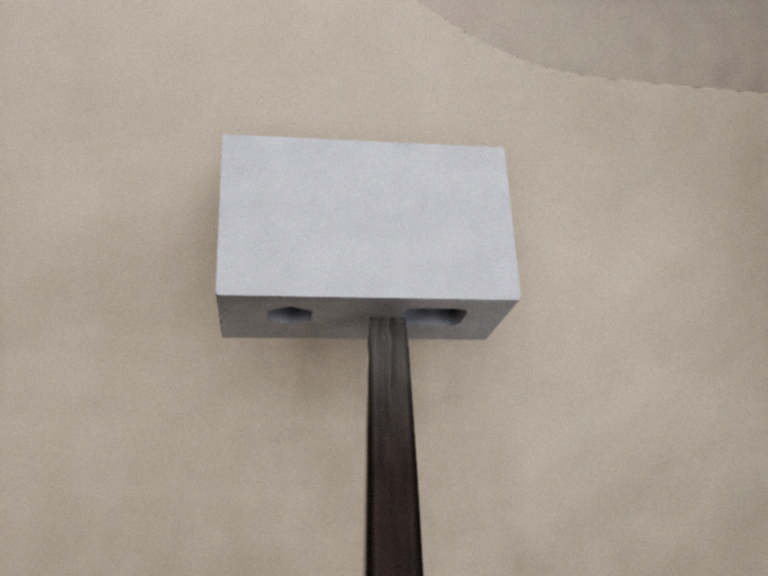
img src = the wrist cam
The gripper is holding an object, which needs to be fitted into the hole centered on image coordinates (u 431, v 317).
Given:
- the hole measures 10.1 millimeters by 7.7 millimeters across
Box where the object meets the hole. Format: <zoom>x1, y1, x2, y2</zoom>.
<zoom>220, 270, 520, 570</zoom>
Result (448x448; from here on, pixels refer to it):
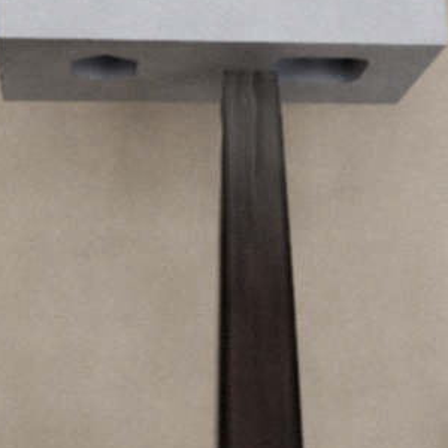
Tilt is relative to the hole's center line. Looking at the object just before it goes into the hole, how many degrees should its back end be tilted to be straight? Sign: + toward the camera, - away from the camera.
+3°
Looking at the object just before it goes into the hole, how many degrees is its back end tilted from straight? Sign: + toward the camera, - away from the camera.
-3°
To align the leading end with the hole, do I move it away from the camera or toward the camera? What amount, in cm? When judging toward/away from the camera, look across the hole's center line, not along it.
0.55 cm away
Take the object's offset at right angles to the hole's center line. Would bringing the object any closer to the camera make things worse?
Yes
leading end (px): (250, 71)
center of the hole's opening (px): (316, 70)
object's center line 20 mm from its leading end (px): (254, 277)
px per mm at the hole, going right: 9.7
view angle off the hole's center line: 70°
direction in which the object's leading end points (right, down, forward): [-0.02, -0.94, 0.33]
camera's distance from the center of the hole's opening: 12.0 cm
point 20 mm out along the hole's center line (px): (329, 265)
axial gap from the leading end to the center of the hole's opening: 0.16 cm
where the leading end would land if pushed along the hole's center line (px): (249, 55)
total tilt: 3°
